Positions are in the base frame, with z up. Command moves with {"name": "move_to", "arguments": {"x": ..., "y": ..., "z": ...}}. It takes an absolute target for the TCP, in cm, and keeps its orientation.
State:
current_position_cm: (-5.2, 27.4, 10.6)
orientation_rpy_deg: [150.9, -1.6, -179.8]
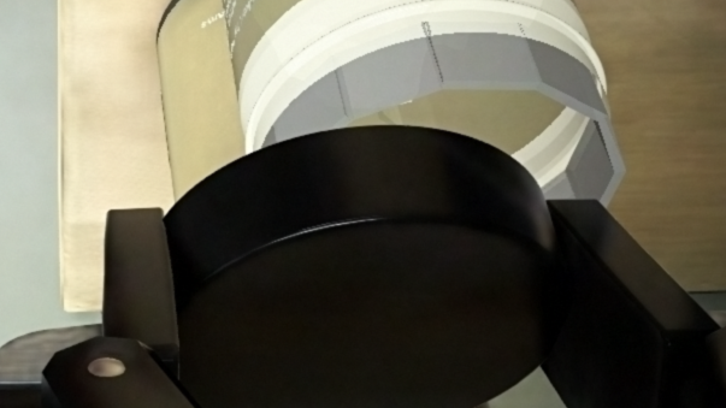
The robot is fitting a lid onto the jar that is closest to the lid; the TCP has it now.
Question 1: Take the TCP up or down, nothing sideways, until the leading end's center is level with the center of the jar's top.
{"name": "move_to", "arguments": {"x": -5.2, "y": 27.4, "z": 10.4}}
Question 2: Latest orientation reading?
[150.9, -1.6, -179.8]
